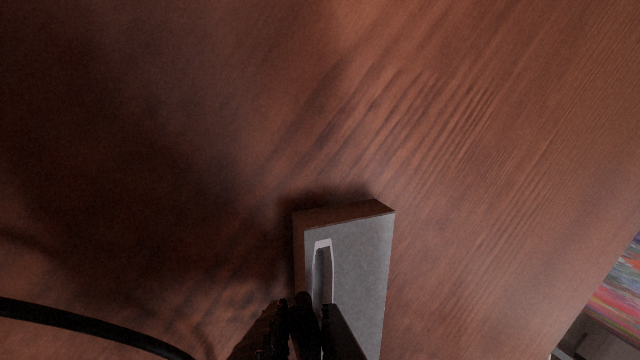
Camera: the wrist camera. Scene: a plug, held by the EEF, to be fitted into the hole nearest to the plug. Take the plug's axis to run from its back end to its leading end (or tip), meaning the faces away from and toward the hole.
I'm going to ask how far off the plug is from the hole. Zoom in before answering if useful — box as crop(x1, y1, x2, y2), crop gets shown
crop(170, 170, 360, 360)
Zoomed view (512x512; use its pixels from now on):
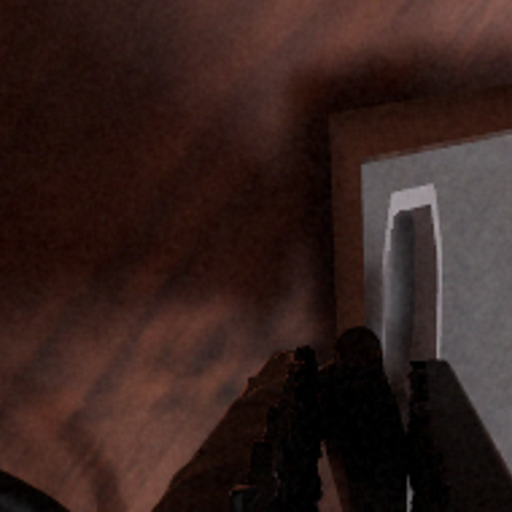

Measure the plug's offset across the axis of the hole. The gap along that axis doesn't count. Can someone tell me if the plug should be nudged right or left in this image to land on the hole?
It should be nudged right.

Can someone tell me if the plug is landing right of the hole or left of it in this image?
It's landing left of it.

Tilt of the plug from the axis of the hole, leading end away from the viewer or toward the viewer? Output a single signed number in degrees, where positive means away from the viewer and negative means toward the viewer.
-12

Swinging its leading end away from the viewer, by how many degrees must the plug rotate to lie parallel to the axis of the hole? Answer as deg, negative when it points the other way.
12
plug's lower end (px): [344, 389]
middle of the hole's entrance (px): [412, 330]
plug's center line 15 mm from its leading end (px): [381, 500]
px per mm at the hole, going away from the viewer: 4.7
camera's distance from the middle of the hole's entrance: 11.0 cm
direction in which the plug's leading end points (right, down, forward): [-0.38, -0.48, 0.79]
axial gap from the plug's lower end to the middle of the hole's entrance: 4.2 mm
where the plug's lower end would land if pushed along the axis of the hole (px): [336, 367]
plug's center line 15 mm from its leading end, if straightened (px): [379, 485]
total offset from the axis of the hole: 12.6 mm
